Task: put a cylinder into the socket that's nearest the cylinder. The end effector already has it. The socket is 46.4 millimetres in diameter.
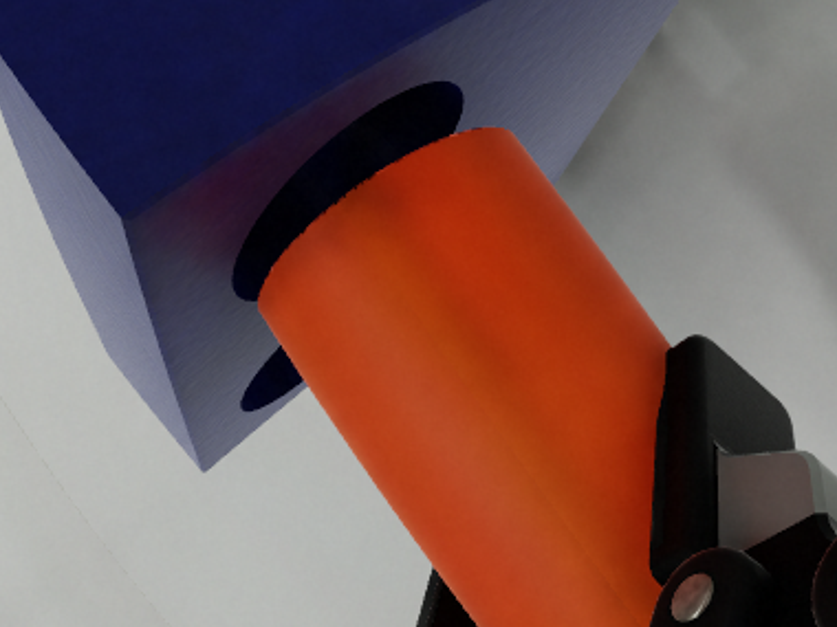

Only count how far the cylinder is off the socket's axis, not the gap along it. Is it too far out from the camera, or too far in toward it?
Too far in toward the camera, 3 mm.

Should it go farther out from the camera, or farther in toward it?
Farther out from the camera, 3 mm.

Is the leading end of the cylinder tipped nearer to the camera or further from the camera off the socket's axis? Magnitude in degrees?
2 degrees further
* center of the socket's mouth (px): (352, 195)
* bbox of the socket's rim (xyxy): [232, 81, 463, 301]
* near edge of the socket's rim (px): (313, 154)
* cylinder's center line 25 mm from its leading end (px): (486, 364)
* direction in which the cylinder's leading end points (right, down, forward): [-0.58, -0.81, 0.08]
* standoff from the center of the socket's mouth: 8 mm
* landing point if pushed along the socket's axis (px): (351, 186)
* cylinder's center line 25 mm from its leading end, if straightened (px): (505, 349)
